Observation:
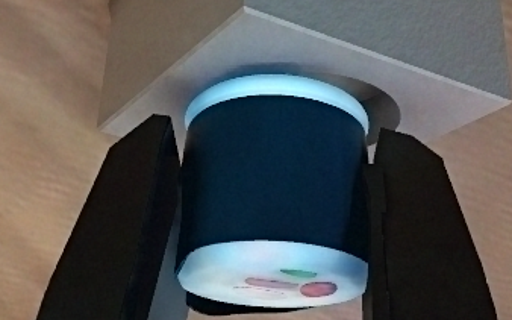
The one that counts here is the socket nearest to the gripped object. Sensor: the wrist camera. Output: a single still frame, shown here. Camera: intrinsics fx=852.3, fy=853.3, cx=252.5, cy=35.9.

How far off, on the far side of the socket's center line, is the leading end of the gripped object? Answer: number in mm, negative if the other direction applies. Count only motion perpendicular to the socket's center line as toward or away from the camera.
-7
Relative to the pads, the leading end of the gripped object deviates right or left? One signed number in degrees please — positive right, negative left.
1
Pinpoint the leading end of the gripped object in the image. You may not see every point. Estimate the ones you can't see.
(277, 114)
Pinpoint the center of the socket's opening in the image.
(309, 117)
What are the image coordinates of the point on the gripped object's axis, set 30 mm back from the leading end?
(272, 288)
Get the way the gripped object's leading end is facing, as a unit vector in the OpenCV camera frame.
[0.04, -0.87, 0.49]
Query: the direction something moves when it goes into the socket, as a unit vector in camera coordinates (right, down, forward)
[0.04, -0.87, 0.49]
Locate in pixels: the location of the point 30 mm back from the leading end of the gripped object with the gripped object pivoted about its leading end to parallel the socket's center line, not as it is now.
(272, 288)
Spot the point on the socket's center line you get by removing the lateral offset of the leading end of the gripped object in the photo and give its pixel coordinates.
(308, 130)
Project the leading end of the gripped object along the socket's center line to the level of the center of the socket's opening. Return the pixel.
(277, 101)
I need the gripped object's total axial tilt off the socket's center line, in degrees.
0°
